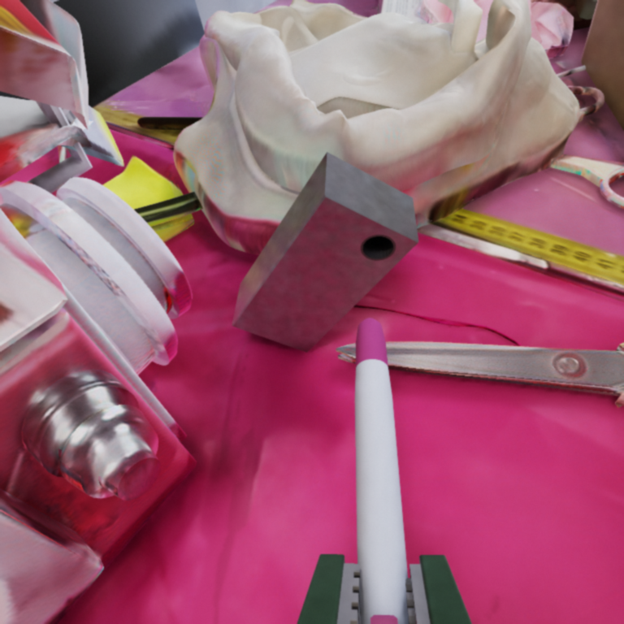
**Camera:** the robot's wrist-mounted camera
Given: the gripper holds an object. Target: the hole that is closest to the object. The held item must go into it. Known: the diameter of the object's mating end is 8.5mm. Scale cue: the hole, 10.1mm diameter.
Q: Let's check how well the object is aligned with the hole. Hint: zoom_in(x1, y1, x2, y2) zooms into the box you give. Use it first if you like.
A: zoom_in(210, 180, 500, 470)
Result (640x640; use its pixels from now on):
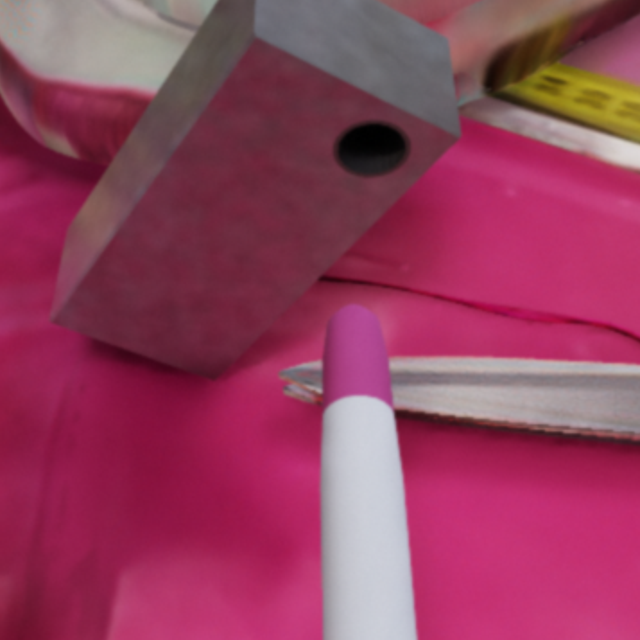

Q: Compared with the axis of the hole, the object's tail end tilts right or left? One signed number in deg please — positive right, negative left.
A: 1

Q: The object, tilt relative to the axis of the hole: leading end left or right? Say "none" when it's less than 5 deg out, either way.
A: none

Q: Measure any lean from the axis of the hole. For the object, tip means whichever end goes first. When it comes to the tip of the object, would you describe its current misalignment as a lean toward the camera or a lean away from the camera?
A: Away

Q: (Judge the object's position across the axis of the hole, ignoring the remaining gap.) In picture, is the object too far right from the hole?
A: No

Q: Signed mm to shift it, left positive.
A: -4 mm
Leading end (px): (352, 315)
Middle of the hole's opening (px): (371, 149)
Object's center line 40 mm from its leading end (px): (367, 597)
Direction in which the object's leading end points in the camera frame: [0.05, -0.70, 0.72]
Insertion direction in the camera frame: [0.05, -0.77, 0.63]
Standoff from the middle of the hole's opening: 33 mm
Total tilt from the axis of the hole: 7 deg
